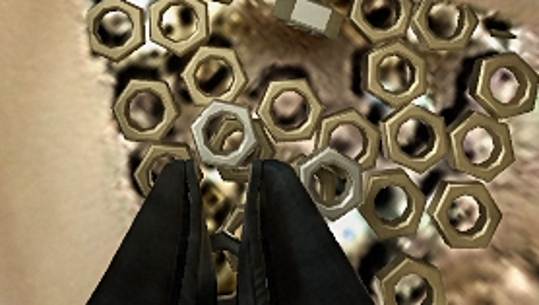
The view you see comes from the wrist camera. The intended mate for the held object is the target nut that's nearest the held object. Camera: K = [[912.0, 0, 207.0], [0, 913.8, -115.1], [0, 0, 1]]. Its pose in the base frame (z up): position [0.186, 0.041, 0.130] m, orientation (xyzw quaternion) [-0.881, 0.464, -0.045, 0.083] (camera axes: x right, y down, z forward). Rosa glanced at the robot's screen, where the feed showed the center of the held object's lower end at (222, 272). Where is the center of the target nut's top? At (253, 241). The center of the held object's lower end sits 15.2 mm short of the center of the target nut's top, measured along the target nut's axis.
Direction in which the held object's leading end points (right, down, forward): [0.02, 0.32, 0.95]
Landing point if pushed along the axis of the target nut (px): (220, 245)
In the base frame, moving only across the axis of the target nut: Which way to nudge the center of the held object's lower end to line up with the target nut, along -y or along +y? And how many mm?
-y, 3.2 mm
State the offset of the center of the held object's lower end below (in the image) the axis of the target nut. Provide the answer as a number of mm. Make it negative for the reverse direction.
0.5
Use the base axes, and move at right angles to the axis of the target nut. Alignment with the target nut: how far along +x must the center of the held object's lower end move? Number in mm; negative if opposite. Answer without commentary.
2.8
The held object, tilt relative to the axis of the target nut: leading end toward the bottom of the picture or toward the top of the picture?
Down
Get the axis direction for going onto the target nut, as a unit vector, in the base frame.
[0.00, 0.00, -1.00]
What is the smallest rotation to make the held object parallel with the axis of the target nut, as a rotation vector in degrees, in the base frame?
[5, -6, 0]
